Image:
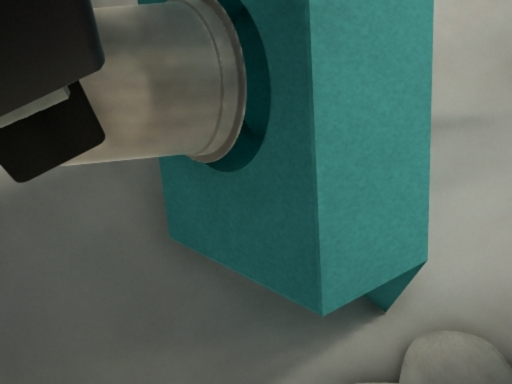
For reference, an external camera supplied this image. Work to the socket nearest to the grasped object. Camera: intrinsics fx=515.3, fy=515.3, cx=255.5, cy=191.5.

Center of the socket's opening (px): [210, 81]
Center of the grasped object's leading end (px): [195, 79]
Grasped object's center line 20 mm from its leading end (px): [133, 84]
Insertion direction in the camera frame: [0.78, -0.24, 0.58]
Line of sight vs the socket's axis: 56.9°
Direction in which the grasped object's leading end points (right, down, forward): [0.78, -0.21, 0.59]
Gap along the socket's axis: 1 mm
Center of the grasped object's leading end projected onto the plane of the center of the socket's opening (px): [198, 78]

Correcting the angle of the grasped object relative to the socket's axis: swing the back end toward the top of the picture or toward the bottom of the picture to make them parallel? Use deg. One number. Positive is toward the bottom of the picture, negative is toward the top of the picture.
2.1

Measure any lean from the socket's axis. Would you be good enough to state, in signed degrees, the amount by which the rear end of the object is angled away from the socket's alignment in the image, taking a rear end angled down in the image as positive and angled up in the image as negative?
-2.1°

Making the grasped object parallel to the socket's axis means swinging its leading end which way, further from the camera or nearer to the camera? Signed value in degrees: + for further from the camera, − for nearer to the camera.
-0.7

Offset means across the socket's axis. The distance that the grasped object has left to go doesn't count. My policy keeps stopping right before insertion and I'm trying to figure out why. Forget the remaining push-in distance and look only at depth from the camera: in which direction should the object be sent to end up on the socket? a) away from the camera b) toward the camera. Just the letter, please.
b

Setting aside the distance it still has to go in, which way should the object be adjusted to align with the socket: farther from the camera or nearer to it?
Nearer
